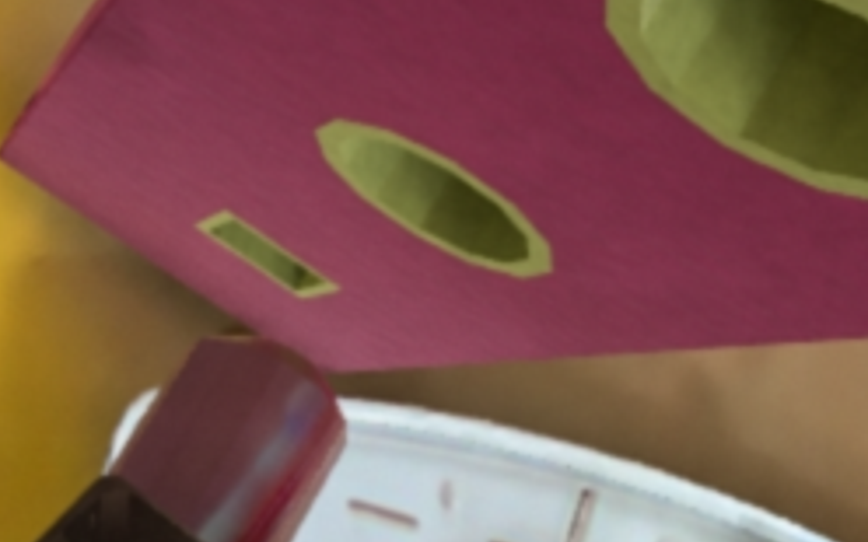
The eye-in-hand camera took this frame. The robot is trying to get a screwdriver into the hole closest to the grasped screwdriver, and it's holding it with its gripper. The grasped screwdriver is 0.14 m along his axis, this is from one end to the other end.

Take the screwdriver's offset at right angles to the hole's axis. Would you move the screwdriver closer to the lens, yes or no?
No
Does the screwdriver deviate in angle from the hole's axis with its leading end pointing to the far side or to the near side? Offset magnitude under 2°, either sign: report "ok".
Far side
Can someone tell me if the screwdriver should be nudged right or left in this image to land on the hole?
It should be nudged right.
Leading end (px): (281, 369)
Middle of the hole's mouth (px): (433, 201)
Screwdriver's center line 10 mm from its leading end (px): (239, 440)
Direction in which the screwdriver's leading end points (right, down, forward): [0.47, -0.80, 0.37]
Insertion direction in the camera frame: [0.52, -0.85, 0.10]
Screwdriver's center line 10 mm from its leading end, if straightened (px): (235, 444)
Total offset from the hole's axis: 7.2 mm
